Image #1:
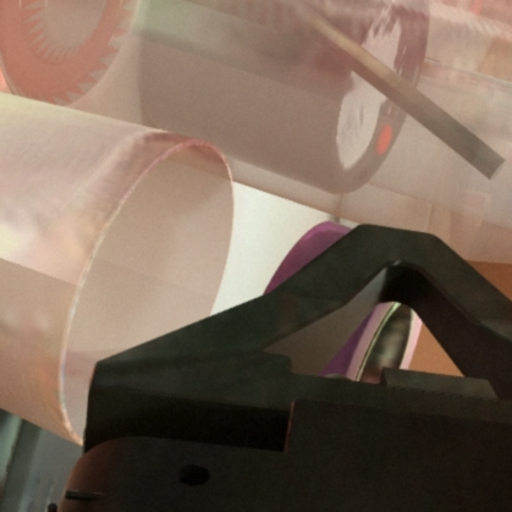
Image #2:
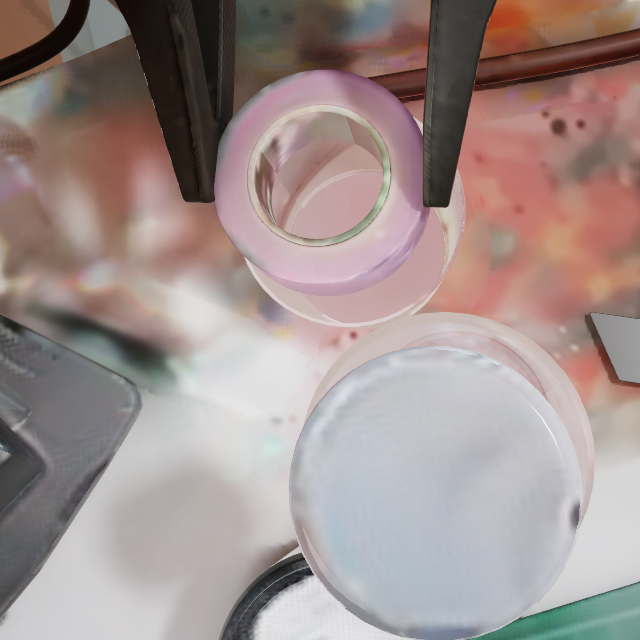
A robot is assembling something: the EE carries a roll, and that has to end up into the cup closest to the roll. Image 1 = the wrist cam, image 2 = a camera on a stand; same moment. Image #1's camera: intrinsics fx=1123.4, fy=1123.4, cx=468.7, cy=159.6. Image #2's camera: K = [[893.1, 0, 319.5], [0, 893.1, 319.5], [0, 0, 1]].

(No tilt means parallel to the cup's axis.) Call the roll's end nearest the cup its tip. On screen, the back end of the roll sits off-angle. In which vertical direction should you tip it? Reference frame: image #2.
Down
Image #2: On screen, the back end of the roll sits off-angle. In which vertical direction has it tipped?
Up
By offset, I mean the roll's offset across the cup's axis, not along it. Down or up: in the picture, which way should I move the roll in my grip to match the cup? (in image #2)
up
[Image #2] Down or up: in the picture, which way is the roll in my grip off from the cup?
down
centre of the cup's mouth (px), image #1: (157, 293)
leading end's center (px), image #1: (288, 339)
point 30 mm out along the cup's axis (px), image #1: (317, 348)
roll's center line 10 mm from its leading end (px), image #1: (341, 359)
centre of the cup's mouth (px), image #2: (348, 212)
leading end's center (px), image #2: (330, 197)
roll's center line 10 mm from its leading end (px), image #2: (323, 184)
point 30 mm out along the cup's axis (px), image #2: (334, 182)
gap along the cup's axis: 24.0 mm
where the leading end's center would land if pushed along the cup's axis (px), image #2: (342, 219)
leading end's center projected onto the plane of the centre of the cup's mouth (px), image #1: (162, 295)
